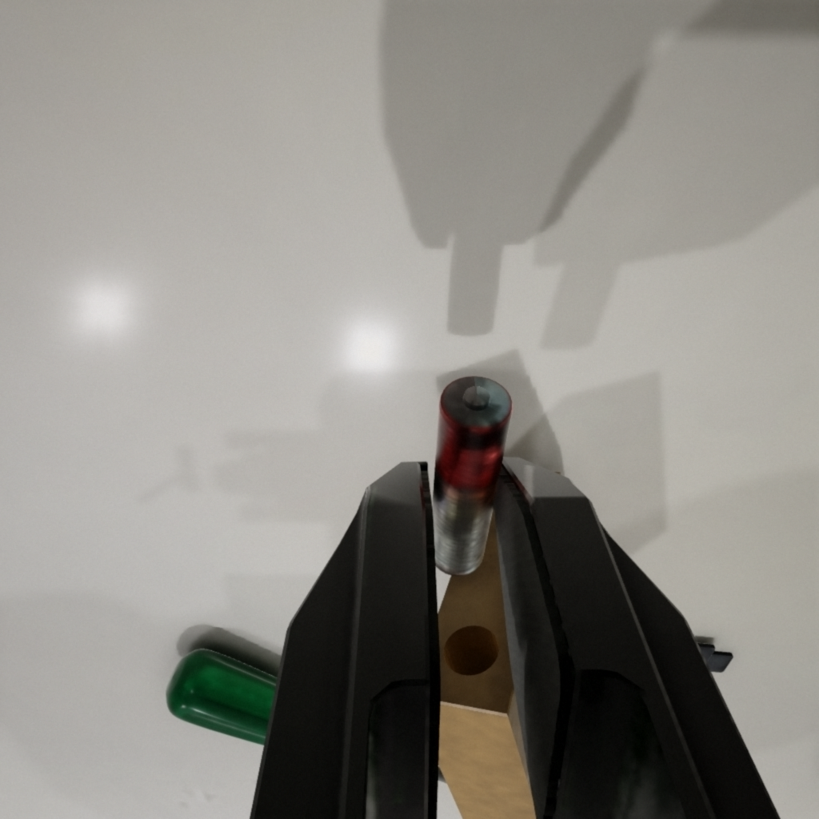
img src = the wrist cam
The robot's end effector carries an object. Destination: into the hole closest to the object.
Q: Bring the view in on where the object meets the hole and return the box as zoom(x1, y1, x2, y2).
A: zoom(250, 310, 640, 700)
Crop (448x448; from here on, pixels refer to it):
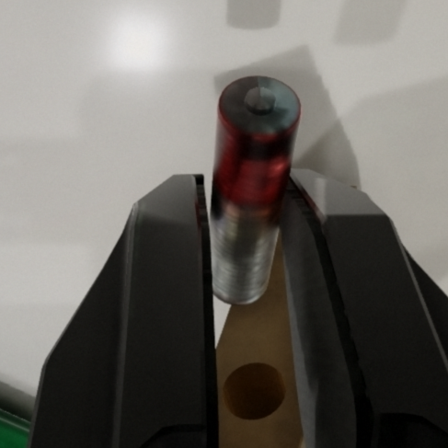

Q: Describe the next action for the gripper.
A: Tilt the object's tail end 12° to the left and 17° further from the camera, pivoting on its leading end. Shift the object 2.8 mm to the left and 8.2 mm nearer to the camera. Then push it straight in.

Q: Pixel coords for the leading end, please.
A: (236, 279)

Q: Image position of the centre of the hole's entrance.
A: (253, 390)

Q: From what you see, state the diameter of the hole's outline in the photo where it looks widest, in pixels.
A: 64 px

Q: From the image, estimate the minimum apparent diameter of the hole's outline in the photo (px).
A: 56 px

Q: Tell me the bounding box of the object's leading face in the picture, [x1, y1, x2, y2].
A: [205, 252, 267, 308]

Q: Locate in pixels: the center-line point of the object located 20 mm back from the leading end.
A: (245, 211)

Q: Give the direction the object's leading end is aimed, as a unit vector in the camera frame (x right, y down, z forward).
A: [-0.01, 0.66, 0.75]

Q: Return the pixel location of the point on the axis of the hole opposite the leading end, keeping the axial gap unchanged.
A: (231, 322)

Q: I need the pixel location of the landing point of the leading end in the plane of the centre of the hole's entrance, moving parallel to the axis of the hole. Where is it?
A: (257, 347)
